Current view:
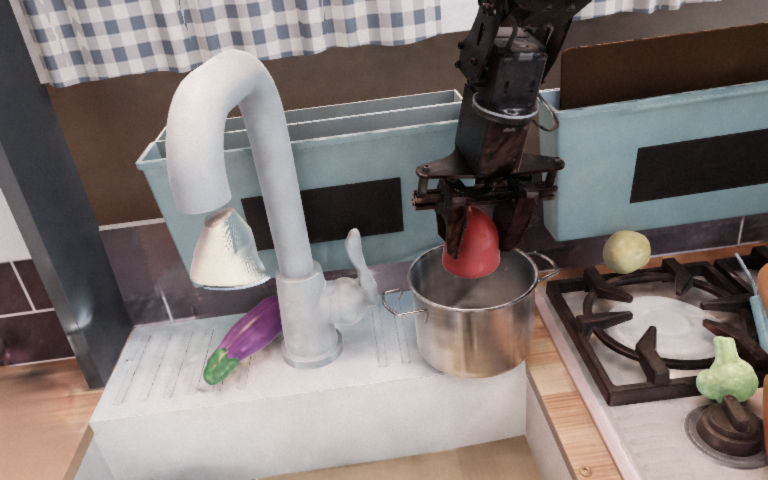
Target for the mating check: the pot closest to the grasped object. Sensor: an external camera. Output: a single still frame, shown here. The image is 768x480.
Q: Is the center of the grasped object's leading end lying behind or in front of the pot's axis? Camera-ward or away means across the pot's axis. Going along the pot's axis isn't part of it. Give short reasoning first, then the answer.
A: Lower end at (472, 265), pot at (471, 272)
Gap along the axis ≈ 2.5 mm
Pushed straight in, it lands at (472, 268)
Its miss has a component of 3.3 px away from the viewer
Scale that way ≈ 0.74 px/mm
Offset = 3.3 / 0.74 = 4.5 mm
So: Behind
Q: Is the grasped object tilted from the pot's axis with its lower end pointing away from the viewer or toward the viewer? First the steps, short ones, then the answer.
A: Lower end at (472, 265)
30 mm back along its center line: (471, 228)
If it were straight, that would be at (470, 229)
The difference has a component of 1.3 px away from the viewer
At about 0.68 px/mm, that's 1.3 / 0.68 = 1.9 mm
Its tail end leans asin(1.9 / 30) = 4° that way, so its lower end points toward the viewer
So: Toward
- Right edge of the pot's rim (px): (535, 270)
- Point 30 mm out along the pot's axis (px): (470, 235)
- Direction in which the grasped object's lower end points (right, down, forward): [0.08, 0.90, 0.43]
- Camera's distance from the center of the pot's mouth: 44.5 cm
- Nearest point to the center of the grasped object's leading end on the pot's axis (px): (471, 269)
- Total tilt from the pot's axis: 4°
